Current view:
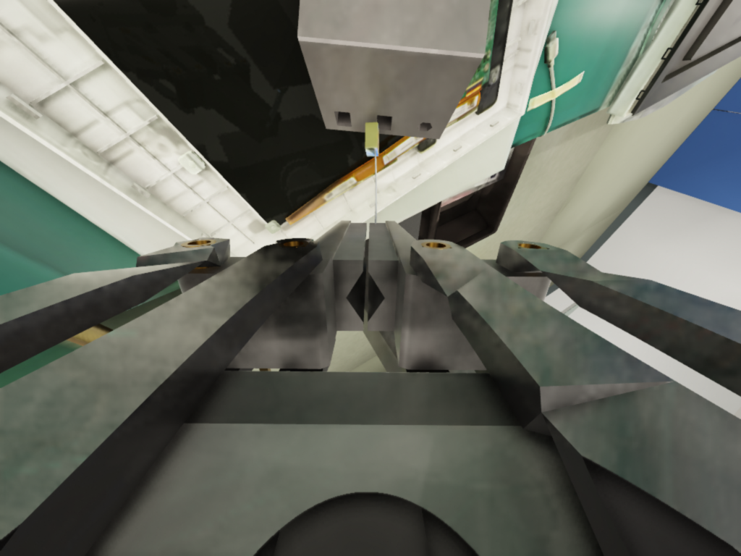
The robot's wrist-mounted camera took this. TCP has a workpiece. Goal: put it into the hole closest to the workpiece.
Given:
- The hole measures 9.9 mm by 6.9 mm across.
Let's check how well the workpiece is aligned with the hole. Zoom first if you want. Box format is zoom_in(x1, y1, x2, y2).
zoom_in(320, 80, 430, 190)
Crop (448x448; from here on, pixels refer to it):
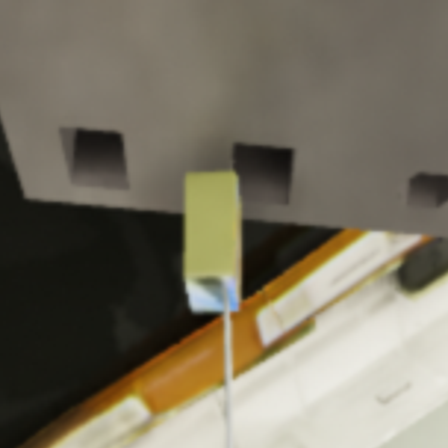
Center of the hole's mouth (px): (261, 175)
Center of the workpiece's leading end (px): (214, 191)
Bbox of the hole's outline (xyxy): [230, 142, 296, 205]
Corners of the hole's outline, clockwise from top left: (232, 142), (296, 148), (288, 205), (230, 200)
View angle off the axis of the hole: 58°
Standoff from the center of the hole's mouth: 2.3 mm
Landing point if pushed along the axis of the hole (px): (216, 170)
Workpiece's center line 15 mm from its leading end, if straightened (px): (202, 328)
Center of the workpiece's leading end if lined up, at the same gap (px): (260, 196)
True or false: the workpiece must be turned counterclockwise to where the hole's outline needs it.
False
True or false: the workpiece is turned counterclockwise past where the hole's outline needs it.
True
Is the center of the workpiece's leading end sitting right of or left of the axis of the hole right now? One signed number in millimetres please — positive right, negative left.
-5.2
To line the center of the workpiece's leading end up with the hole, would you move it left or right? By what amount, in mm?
5.2 mm right
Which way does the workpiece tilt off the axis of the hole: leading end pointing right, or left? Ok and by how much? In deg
4° left
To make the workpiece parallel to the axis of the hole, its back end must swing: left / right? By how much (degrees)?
4° left
